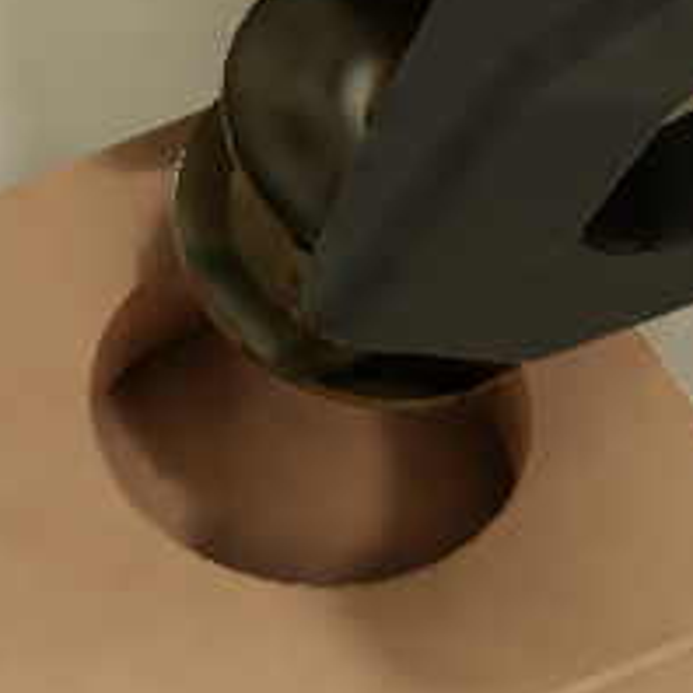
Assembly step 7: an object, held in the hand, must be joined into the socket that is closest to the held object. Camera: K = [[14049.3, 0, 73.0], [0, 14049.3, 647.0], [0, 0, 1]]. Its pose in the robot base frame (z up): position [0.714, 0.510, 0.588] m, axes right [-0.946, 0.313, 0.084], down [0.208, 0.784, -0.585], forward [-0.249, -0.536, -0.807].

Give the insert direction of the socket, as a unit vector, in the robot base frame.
[0.00, 0.00, -1.00]
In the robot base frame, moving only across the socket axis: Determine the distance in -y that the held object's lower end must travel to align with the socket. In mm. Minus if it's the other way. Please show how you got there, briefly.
Move right ≈ -1.5 mm, along [-0.90, 0.44, 0.00]
Move away from the camera ≈ -4.2 mm, along [-0.44, -0.90, 0.00]
y: -1.5 × 0.44 + -4.2 × -0.9 = 3.1 mm
=> -3.1
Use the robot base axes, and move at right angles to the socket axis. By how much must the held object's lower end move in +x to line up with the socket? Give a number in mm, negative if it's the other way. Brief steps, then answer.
Move right ≈ -1.5 mm, along [-0.90, 0.44, 0.00]
Move away from the camera ≈ -4.2 mm, along [-0.44, -0.90, 0.00]
x: -1.5 × -0.9 + -4.2 × -0.44 = 3.2 mm
=> 3.2
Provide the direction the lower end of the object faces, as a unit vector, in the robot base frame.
[0.10, -0.14, -0.98]
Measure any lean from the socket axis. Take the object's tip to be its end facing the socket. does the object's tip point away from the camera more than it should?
yes
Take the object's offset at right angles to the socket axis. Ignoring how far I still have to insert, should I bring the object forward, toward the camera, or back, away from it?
I should bring it forward.
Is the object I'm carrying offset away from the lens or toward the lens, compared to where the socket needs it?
It's offset away from the lens.
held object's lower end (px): (368, 234)
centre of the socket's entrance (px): (310, 406)
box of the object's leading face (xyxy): [172, 60, 564, 410]
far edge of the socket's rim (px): (339, 232)
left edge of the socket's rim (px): (90, 369)
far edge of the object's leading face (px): (398, 68)
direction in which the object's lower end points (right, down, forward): [-0.22, 0.49, 0.84]
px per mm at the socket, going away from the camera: 15.7
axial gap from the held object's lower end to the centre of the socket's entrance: 9.2 mm
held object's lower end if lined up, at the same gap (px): (328, 295)
